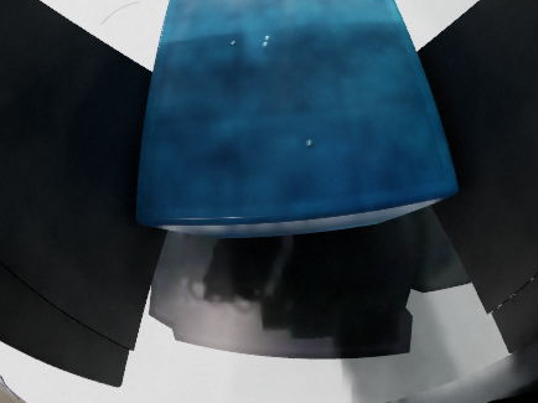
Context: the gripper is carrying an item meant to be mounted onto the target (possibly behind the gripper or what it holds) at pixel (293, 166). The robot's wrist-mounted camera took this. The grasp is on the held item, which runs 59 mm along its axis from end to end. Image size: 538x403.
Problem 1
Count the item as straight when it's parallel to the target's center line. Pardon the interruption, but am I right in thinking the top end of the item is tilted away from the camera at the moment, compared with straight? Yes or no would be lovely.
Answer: No

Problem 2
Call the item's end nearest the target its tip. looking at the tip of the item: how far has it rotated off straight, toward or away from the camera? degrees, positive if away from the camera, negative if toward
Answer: +5°
